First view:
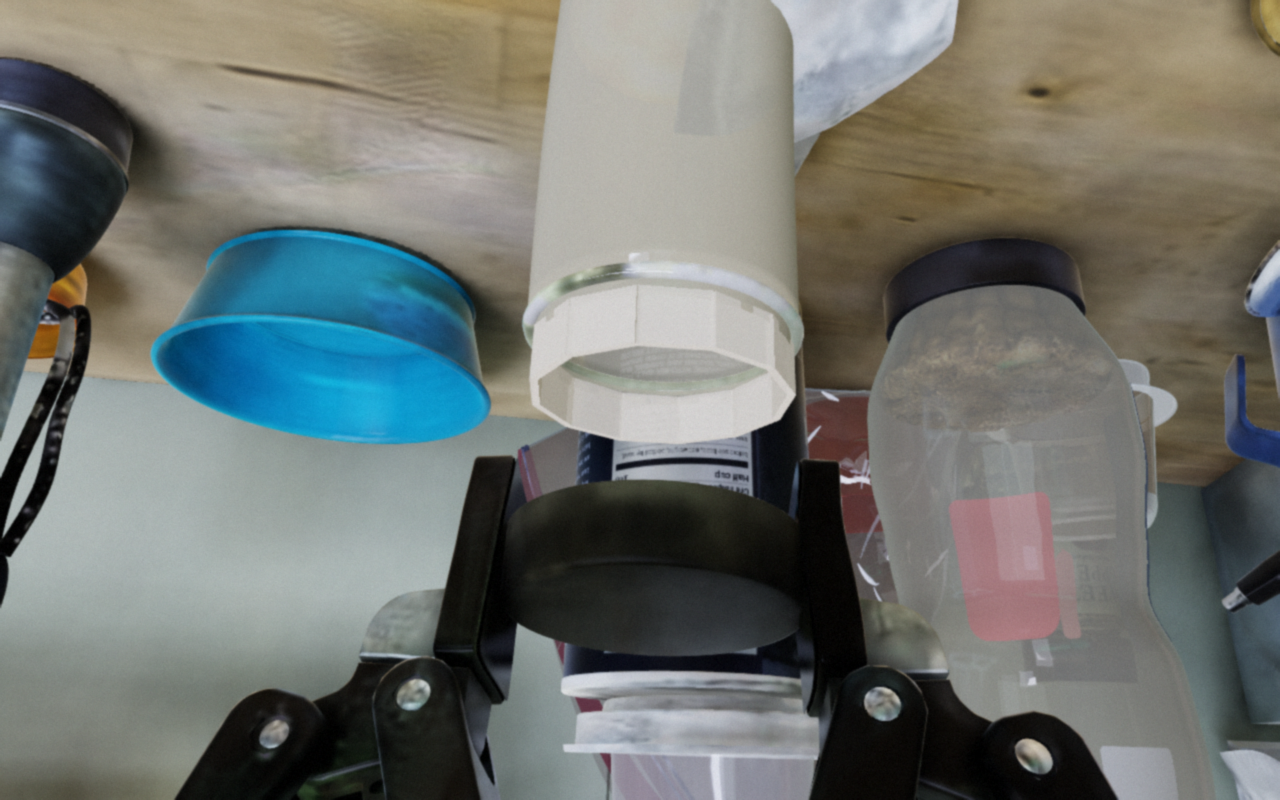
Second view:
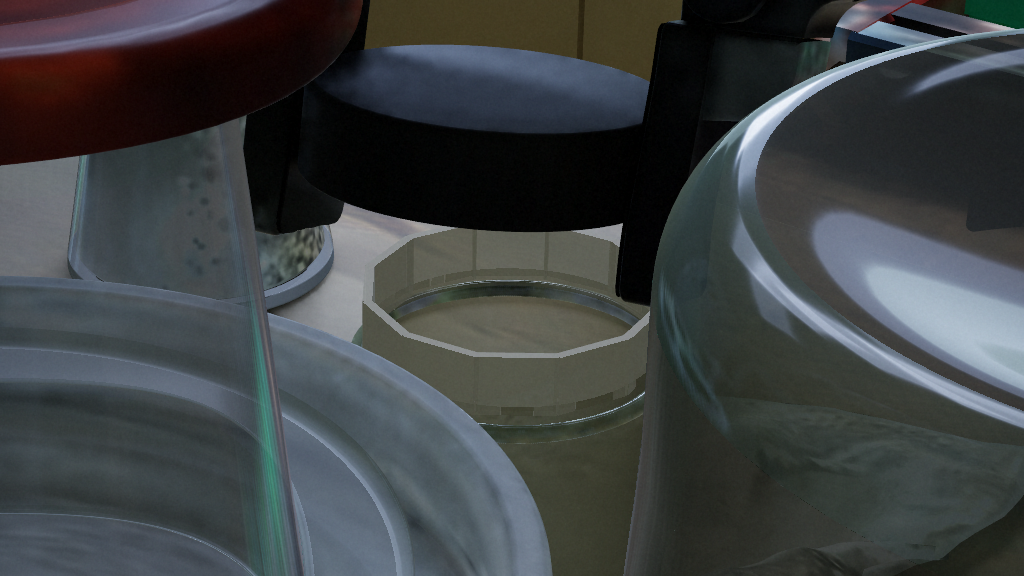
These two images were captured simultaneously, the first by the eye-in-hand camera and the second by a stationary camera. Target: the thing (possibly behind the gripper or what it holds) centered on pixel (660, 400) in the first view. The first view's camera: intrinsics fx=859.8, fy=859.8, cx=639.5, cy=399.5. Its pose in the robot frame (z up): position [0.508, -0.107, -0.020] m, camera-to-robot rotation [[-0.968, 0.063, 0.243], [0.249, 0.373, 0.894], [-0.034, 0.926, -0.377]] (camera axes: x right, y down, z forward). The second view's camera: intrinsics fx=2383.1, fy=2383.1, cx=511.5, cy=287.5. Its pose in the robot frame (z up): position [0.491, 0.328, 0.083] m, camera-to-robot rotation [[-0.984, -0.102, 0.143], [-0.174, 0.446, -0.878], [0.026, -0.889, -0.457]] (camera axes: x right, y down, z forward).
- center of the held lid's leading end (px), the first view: (655, 541)
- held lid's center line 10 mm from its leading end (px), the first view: (653, 597)
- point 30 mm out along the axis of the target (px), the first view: (655, 578)
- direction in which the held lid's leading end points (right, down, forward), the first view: [0.03, -0.86, 0.52]
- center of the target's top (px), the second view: (514, 285)
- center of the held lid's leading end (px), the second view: (482, 179)
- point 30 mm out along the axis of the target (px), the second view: (519, 93)
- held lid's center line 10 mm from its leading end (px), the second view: (489, 108)
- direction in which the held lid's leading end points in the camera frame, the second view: [-0.09, 0.94, 0.32]
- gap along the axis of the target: 22 mm
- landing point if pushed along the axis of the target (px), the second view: (479, 317)
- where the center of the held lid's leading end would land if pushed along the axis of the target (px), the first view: (658, 423)
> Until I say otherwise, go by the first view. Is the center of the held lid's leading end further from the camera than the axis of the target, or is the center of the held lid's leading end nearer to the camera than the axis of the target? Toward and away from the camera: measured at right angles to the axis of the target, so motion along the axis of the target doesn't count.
further
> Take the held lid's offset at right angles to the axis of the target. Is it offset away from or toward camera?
Away
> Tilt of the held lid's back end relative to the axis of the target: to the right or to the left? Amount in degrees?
0°
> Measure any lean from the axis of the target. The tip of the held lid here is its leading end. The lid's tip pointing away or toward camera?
away
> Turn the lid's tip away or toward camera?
toward
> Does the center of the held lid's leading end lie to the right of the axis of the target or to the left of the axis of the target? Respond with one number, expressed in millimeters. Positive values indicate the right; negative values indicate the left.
0
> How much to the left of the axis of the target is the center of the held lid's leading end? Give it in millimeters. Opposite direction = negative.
0
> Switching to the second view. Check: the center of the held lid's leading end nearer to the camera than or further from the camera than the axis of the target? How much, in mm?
10 mm nearer
